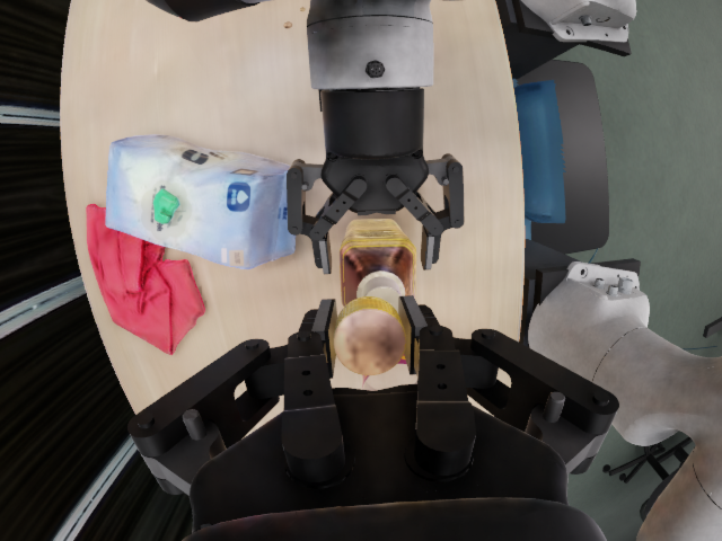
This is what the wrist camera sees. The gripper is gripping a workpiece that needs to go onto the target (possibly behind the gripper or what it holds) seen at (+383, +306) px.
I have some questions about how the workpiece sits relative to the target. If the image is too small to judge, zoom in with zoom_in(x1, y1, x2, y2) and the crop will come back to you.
zoom_in(290, 250, 440, 400)
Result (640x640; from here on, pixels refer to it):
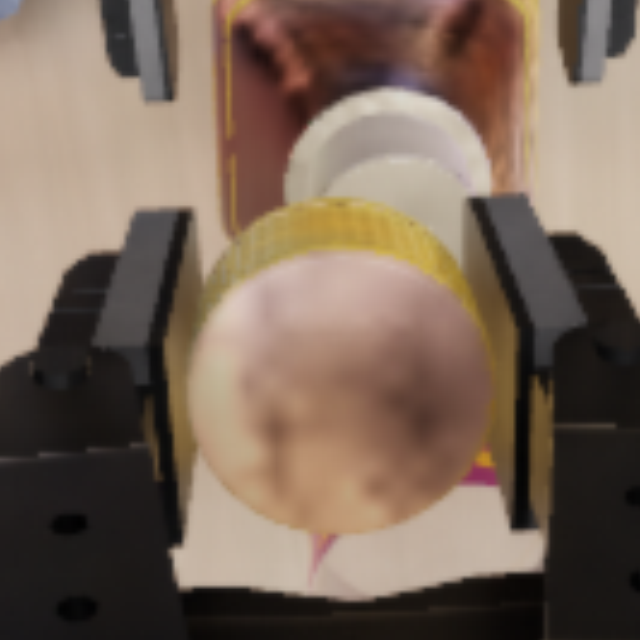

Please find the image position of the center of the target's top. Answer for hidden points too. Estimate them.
[397, 241]

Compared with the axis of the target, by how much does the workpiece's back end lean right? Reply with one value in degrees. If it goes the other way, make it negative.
1

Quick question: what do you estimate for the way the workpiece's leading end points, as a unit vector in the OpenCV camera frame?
[0.00, -0.12, 0.99]

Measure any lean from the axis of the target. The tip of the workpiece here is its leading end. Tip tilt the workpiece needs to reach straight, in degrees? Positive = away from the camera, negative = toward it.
-9°

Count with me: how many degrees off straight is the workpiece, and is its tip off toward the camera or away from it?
9 degrees, away from the camera.

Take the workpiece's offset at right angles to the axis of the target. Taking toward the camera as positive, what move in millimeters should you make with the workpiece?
-4.3 mm

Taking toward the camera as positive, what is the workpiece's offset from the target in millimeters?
4.3 mm

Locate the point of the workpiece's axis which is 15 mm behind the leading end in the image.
[339, 374]

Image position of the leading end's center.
[336, 333]

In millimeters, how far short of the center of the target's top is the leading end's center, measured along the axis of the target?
35.8 mm

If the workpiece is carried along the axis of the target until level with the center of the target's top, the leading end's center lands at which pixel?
[331, 220]

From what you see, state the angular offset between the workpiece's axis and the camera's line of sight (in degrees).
17

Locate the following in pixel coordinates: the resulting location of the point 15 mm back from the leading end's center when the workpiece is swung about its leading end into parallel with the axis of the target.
[338, 395]

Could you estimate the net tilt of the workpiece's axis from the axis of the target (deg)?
9
